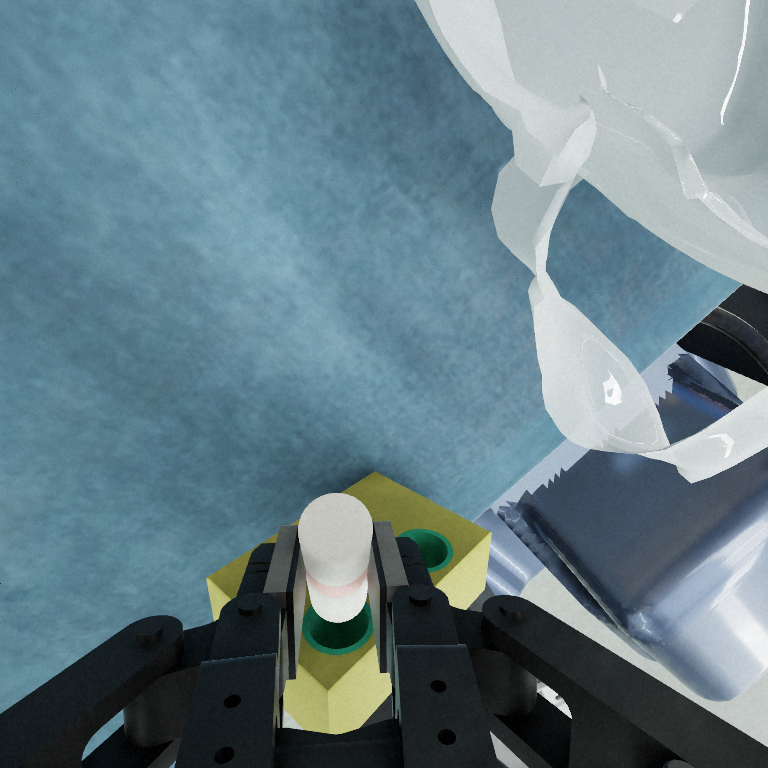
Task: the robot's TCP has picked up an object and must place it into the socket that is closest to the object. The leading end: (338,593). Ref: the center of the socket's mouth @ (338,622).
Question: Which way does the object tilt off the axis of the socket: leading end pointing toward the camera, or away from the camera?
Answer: away
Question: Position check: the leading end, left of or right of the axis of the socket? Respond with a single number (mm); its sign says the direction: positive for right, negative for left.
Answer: 0.4
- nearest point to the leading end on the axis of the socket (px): (337,593)
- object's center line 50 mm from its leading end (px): (336,540)
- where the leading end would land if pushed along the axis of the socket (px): (339,621)
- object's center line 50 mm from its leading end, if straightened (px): (334,475)
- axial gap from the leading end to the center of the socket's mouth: 14.2 mm
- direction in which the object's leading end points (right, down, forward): [-0.06, 0.62, 0.79]
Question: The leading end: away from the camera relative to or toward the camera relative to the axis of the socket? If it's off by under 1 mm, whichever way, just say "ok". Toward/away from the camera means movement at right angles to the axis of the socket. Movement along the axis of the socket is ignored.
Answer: ok
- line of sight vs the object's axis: 16°
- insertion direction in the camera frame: [-0.01, 0.91, 0.42]
